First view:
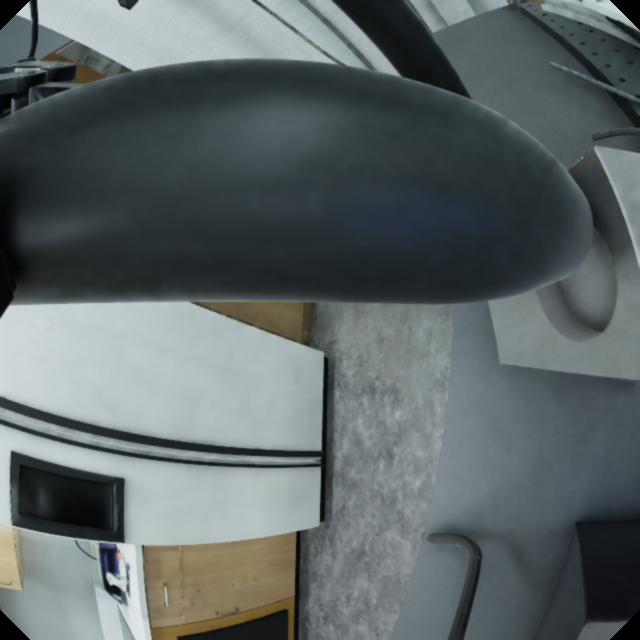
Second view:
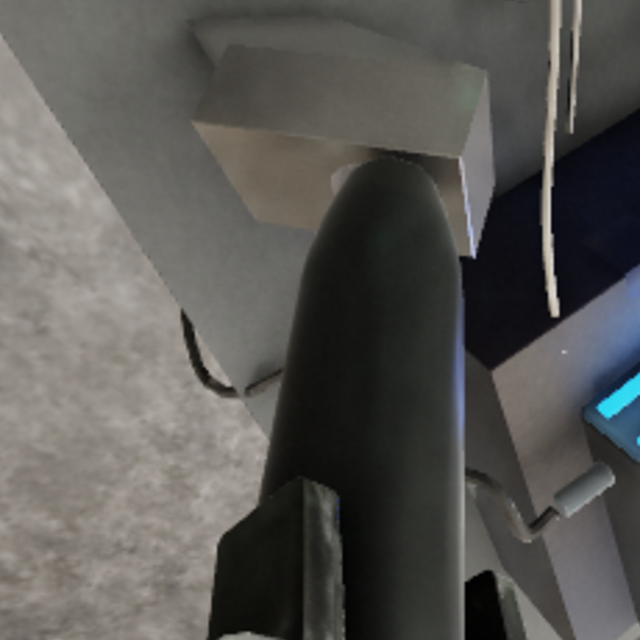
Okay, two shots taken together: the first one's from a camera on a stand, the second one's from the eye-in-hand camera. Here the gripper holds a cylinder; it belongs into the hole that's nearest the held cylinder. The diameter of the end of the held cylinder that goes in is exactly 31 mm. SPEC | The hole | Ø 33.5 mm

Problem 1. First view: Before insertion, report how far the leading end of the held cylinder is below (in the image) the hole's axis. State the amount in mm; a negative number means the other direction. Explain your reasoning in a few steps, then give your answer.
Leading end at (554, 229), hole at (569, 278)
Gap along the axis ≈ 4.7 mm
Pushed straight in, it lands at (566, 227)
Its miss has a component of 50.3 px toward the top of the picture
Scale that way ≈ 4.0 px/mm
Offset = 50.3 / 4.0 = 12.6 mm
Answer: -12.6
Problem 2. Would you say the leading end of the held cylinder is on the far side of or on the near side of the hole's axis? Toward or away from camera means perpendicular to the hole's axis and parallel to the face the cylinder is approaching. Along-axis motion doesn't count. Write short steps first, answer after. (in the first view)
The first view: leading end at (554, 229), hole at (569, 278)
The second view: leading end at (390, 190), hole at (386, 199)
Let g be the gap along the axis, d the offset away from the first view's camera, and s the offset downward in the first view
s ≈ -12.6 mm
In the first view it looks 0.4 mm out along the axis: 0.72 g + 0.69 d + 0.07 s = 0.4
In the second view it looks 0.2 mm across the axis (right is positive): -0.98 d + 0.22 s = 0.2
Solving: g = 4.7 mm, d = -3.0 mm
Answer: near side
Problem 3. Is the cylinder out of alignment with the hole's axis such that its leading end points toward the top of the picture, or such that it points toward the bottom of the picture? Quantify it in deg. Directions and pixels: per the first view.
13 deg down
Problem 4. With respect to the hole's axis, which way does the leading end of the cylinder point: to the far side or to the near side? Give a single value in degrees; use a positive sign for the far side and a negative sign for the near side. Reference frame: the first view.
13
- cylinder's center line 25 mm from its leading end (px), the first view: (481, 207)
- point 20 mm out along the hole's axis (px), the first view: (512, 291)
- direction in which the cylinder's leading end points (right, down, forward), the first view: [0.99, 0.01, 0.16]
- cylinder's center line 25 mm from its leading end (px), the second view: (384, 261)
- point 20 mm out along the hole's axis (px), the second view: (366, 258)
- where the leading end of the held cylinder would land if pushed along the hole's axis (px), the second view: (395, 176)
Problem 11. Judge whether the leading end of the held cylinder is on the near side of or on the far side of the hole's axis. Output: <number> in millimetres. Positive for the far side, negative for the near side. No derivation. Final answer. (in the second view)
-12.9
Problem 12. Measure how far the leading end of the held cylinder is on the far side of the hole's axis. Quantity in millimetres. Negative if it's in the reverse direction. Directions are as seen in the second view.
-12.9
